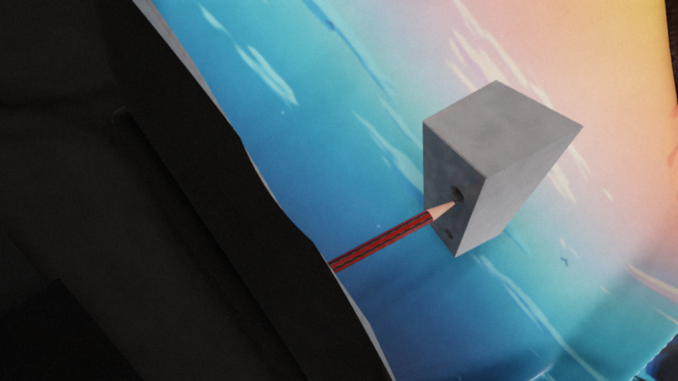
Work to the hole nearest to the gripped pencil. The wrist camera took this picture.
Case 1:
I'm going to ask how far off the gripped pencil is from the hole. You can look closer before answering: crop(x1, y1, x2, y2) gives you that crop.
crop(400, 150, 500, 250)
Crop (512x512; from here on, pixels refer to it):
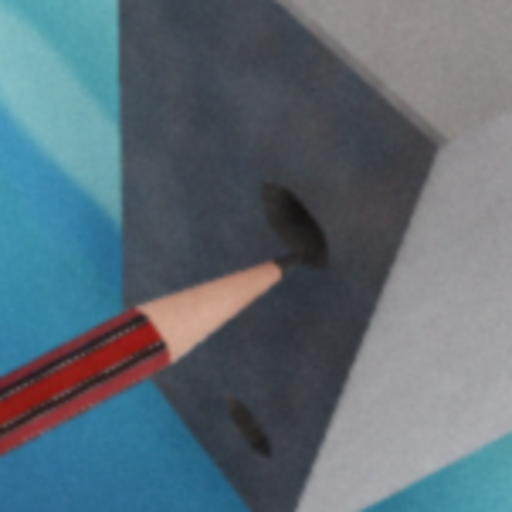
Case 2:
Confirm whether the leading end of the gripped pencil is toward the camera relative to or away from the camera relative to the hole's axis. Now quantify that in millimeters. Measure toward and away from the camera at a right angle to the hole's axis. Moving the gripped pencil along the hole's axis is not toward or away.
toward, 2 mm
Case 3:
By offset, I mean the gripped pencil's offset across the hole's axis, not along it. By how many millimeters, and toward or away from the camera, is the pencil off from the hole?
2 mm toward the camera.
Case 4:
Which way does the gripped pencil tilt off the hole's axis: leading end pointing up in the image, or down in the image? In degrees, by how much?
0°
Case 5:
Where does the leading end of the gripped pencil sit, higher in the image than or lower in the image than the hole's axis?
lower
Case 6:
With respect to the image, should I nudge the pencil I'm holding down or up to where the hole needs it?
up
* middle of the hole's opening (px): [293, 225]
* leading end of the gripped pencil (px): [310, 251]
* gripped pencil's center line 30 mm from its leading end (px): [59, 385]
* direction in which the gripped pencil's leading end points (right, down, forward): [0.88, -0.48, -0.03]
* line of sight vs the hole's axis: 68°
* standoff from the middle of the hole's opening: 1 mm
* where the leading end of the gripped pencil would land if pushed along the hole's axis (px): [319, 246]
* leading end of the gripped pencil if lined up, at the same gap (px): [284, 230]
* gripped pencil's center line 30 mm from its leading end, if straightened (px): [58, 385]
